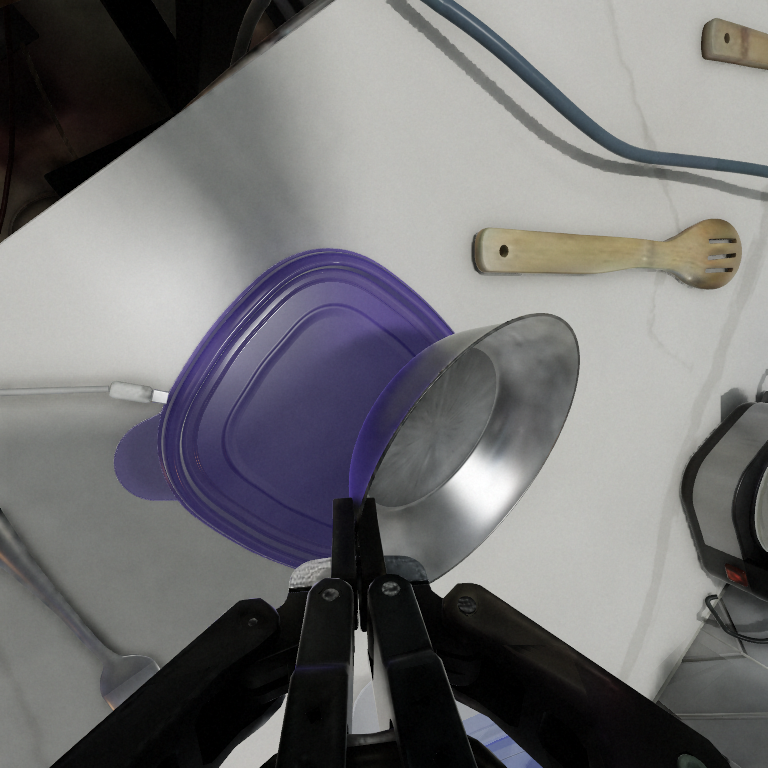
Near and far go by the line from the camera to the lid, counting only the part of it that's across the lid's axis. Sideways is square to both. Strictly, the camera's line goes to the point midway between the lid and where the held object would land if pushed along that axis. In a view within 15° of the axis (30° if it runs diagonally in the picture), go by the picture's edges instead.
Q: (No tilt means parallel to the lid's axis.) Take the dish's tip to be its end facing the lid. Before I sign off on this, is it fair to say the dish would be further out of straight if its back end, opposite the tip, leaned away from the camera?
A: Yes
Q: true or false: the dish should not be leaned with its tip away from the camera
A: false
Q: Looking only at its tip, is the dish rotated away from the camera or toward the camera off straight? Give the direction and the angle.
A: Toward the camera, 25.2°
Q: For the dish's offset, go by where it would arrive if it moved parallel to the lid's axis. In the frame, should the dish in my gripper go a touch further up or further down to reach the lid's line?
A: down
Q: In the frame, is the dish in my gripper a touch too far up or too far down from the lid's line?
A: up
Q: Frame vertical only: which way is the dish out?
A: Toward the top
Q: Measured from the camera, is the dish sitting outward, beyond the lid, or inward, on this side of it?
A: Outward
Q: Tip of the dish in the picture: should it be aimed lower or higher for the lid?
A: lower
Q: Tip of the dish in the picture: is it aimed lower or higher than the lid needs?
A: higher
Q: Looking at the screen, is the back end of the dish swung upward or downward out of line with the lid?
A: downward
